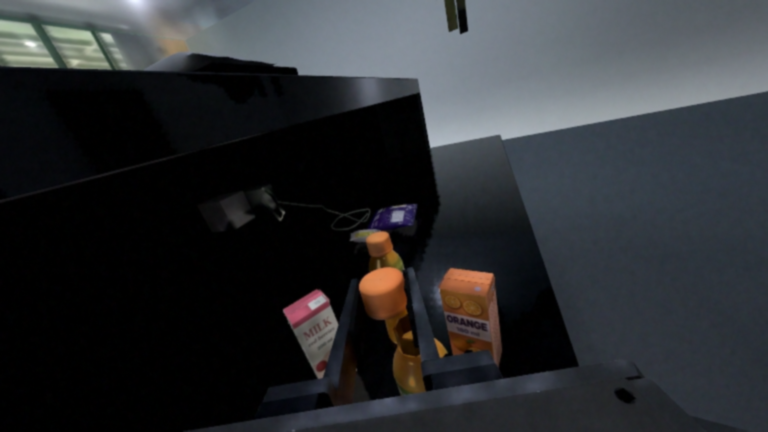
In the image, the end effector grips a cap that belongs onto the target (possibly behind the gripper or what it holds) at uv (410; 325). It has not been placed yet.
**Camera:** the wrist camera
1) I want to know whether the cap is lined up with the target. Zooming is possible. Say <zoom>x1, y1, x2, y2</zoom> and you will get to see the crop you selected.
<zoom>320, 260, 450, 390</zoom>
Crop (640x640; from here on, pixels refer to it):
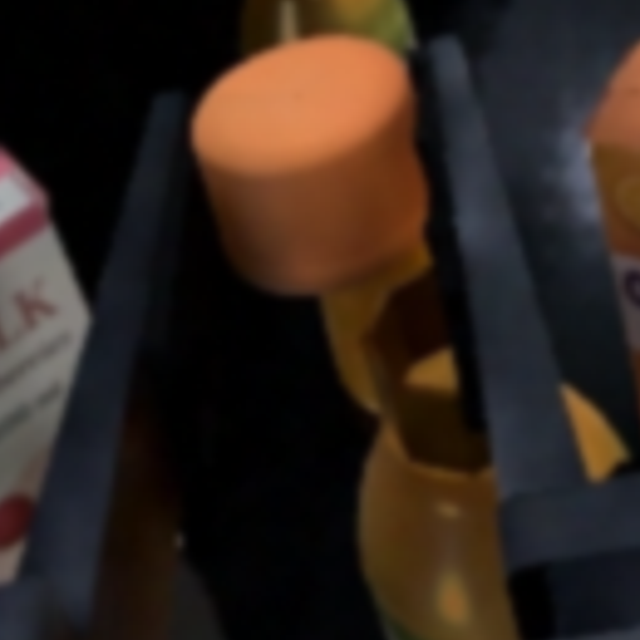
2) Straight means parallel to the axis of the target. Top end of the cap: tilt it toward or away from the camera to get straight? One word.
toward
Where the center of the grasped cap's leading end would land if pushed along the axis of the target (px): [376, 349]
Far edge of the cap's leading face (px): [317, 147]
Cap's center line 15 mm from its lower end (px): [305, 121]
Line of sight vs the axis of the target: 45°
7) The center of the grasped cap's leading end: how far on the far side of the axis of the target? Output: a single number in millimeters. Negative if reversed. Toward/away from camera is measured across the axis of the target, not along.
-0.8
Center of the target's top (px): [444, 323]
